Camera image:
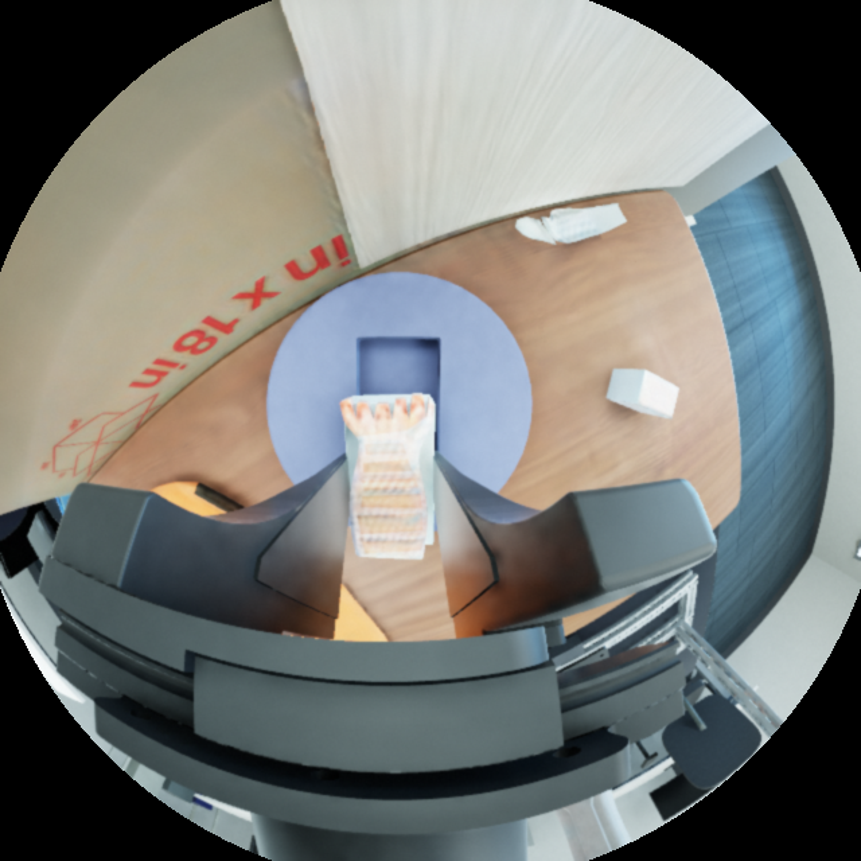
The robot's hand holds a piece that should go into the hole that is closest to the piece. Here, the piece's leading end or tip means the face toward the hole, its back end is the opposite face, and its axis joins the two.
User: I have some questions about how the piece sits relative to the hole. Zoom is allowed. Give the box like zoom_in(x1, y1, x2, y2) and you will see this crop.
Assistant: zoom_in(180, 210, 540, 570)
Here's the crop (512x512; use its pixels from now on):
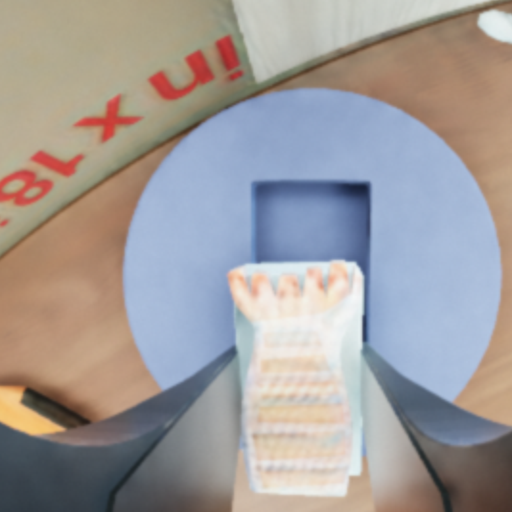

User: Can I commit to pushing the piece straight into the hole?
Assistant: No. Tilt the piece's back end 4 deg toward the top of the picture, pivoting on its leading end. Move the piece 3.1 mm to the right and 25.3 mm toward the top of the picture. Then guide it straight in.
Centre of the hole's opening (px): (310, 285)
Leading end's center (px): (302, 360)
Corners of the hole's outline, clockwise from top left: (251, 180), (371, 180), (368, 383), (255, 384)
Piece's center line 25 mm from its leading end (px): (300, 390)
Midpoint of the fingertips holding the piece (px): (297, 352)
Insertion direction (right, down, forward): [-0.08, -0.18, 0.98]
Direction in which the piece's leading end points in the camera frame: [-0.08, -0.25, 0.96]

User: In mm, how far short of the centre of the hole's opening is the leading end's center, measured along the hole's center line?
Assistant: Unclear from nearly end-on: about 0 to 14 mm. A side view would settle it.
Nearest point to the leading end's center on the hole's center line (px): (310, 286)
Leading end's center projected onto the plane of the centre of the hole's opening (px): (303, 357)
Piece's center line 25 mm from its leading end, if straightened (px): (299, 384)
